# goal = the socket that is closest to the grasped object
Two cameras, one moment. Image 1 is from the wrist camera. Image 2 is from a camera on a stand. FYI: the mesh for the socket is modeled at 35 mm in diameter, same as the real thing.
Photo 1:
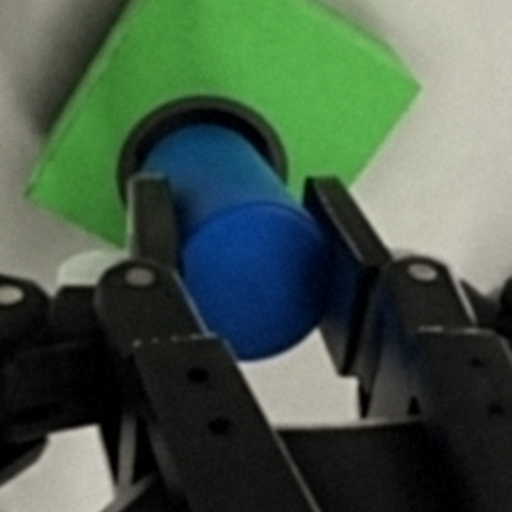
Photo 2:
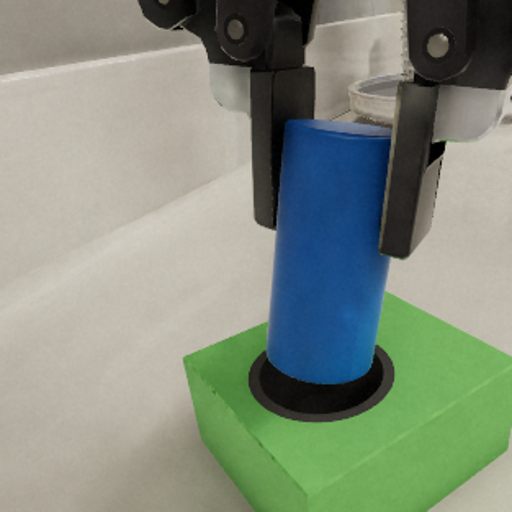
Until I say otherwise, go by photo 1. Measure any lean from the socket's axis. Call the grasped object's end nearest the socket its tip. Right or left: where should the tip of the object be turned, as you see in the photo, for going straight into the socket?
right
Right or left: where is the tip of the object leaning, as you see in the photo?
left
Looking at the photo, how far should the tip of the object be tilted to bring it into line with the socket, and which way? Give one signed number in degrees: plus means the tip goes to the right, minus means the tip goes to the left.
8°
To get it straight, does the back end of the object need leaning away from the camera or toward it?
Away from the camera
